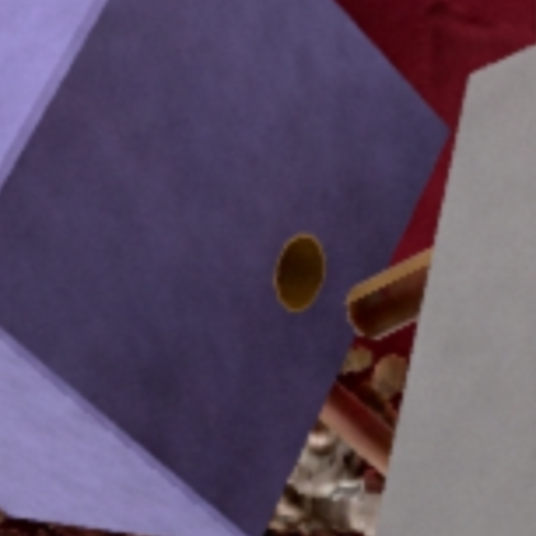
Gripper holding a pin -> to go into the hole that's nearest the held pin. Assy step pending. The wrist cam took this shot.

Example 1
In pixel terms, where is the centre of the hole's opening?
(300, 272)

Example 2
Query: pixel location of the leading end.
(355, 317)

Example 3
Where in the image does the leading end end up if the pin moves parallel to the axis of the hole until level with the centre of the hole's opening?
(276, 313)

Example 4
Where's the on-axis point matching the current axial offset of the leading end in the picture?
(379, 275)

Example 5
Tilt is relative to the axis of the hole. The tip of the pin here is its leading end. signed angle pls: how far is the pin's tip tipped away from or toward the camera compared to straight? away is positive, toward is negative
-13°

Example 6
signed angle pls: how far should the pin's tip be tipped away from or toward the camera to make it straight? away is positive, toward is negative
+13°

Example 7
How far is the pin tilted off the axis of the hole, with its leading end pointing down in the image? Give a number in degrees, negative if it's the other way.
+25

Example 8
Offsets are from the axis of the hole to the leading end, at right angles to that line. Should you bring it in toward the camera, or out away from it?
Out away from it

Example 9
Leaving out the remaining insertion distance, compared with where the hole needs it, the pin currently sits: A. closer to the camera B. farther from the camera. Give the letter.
A

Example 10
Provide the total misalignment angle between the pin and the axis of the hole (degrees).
28
